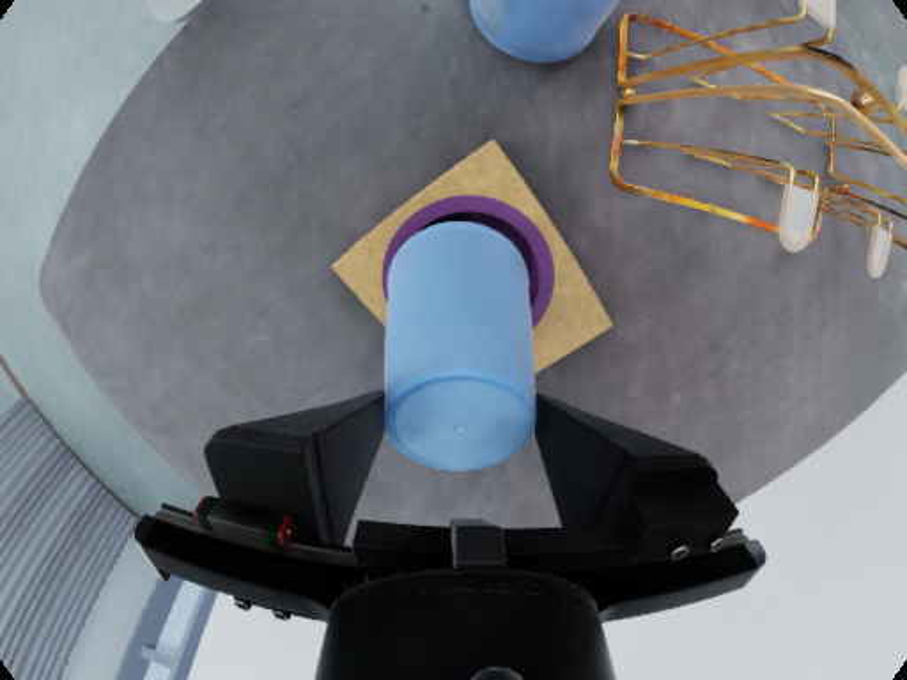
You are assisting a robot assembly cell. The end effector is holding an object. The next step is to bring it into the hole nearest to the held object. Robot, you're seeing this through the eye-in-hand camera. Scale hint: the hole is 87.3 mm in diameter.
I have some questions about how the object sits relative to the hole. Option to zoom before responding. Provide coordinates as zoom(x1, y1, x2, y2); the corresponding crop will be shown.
zoom(300, 170, 610, 480)
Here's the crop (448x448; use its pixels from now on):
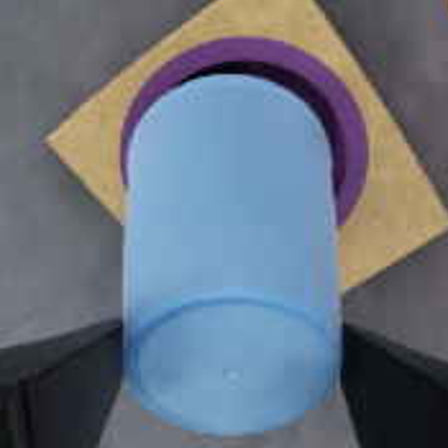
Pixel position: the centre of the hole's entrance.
(244, 162)
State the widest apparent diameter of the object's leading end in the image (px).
204
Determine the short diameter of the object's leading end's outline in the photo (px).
178
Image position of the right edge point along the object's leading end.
(331, 168)
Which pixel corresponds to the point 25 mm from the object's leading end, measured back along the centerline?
(229, 203)
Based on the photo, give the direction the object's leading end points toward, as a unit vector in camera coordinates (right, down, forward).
[0.01, -0.59, 0.80]
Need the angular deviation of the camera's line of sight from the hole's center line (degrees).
20
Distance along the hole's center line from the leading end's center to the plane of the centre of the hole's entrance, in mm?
Can't tell exactly at this size: roughly 0 to 24 mm. A closer look would help.
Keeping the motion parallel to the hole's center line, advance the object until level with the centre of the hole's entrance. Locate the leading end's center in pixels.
(229, 163)
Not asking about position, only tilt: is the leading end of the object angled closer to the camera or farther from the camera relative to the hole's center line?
closer
